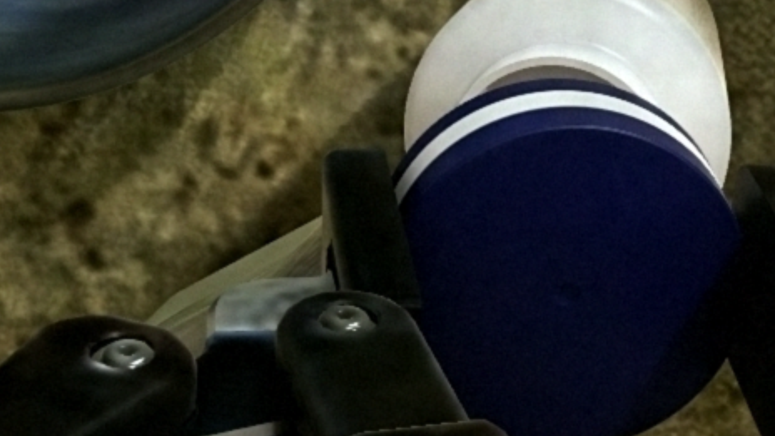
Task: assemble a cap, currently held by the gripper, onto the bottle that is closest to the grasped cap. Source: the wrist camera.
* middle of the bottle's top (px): [552, 167]
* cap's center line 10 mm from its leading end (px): [562, 280]
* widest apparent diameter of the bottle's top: 229 px
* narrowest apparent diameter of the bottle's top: 215 px
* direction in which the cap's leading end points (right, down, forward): [0.00, -0.32, 0.95]

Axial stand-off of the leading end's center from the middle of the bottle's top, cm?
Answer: Unclear from nearly end-on: roughly 3.50 to 5.80 cm. A look from the side would settle it.
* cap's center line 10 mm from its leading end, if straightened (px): [540, 267]
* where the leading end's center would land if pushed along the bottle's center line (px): [572, 161]

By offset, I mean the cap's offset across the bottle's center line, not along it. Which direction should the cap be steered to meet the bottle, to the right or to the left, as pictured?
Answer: It should be steered to the left.

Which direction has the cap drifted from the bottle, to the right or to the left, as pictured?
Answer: It has drifted to the right.

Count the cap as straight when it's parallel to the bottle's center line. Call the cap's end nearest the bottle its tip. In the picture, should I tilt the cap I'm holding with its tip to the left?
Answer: No

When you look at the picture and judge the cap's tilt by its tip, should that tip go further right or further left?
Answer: The tip should go further right.

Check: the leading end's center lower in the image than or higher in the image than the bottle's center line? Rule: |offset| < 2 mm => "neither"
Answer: neither

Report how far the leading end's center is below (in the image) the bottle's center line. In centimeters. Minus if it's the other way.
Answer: -0.10

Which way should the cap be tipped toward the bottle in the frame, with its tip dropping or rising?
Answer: dropping

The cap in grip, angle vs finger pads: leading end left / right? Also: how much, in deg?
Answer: right, 1 degree
